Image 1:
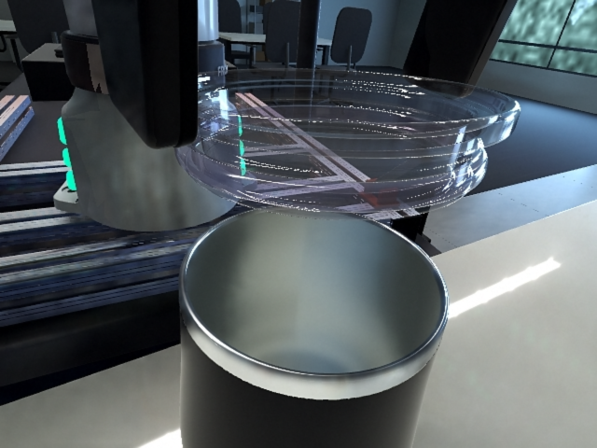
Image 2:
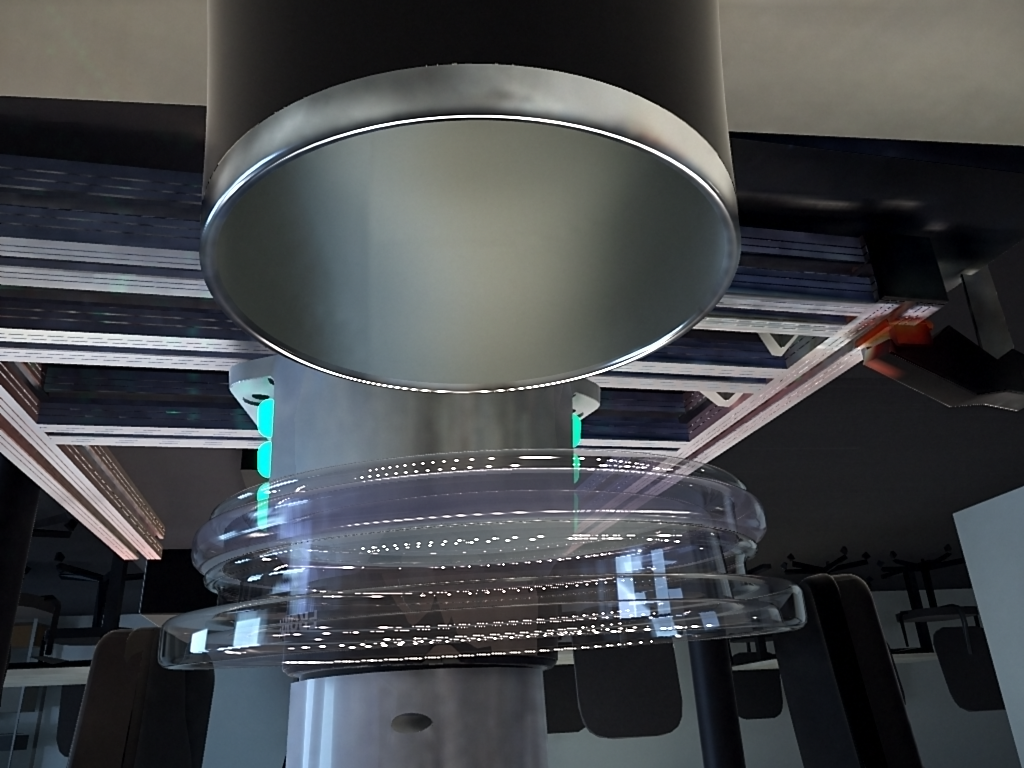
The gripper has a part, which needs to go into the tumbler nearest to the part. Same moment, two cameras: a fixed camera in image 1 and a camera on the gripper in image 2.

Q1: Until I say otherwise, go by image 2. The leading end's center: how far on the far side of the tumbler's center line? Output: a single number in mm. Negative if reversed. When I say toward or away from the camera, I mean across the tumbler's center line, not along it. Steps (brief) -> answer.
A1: Image 2: leading end at (482, 515), tumbler at (475, 294)
Image 1: leading end at (326, 157), tumbler at (314, 264)
Let g be the gap along the axis, d the offset away from image 2's camera, and s the offset to the right in image 2
s ≈ 0.0 mm
In image 2 it looks 29.7 mm out along the axis: 0.87 g + 0.5 d = 29.7
In image 1 it looks -0.5 mm across the axis (right is positive): -0.67 d - 0.75 s = -0.5
Solving: g = 33.7 mm, d = 0.7 mm
Answer: 0.7
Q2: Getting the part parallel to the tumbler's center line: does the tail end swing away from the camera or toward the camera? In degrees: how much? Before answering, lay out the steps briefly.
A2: Leading end at (482, 515)
10 mm back along its center line: (486, 591)
If it were straight, that would be at (485, 590)
The difference has a component of 0.7 px away from the camera
At about 1.17 px/mm, that's 0.7 / 1.17 = 0.6 mm
Its tail end leans asin(0.6 / 10) = 3° that way, so its leading end points toward the camera
Answer: toward, 3 deg
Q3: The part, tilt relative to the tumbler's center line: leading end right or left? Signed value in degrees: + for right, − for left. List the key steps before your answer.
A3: Leading end at (482, 515)
10 mm back along its center line: (486, 591)
If it were straight, that would be at (485, 590)
The difference has a component of 1.2 px right
At about 7.65 px/mm, that's 1.2 / 7.65 = 0.2 mm
Its tail end leans asin(0.2 / 10) = 1° that way, so its leading end points left
Answer: -1
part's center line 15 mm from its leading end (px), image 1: (330, 95)
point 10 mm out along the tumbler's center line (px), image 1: (317, 237)
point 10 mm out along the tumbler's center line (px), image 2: (477, 354)
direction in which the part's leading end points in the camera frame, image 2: [-0.06, -0.94, 0.34]
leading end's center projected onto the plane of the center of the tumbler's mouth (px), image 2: (475, 296)
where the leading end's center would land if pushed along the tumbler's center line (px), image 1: (313, 263)
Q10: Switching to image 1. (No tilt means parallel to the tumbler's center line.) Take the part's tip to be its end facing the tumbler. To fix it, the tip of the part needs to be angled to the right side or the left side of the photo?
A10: It needs to be angled to the left side.
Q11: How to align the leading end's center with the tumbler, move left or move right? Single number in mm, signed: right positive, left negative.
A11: 0.5
